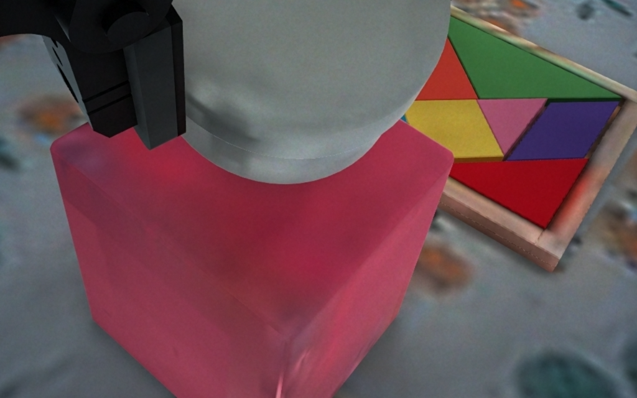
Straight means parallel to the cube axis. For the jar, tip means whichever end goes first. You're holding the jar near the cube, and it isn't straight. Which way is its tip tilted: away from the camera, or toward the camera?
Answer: away
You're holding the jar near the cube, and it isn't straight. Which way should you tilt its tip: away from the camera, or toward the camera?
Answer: toward
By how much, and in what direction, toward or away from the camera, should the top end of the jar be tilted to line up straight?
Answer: 23° away from the camera
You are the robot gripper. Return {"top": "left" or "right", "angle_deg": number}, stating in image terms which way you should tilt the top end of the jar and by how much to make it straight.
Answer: {"top": "left", "angle_deg": 3}
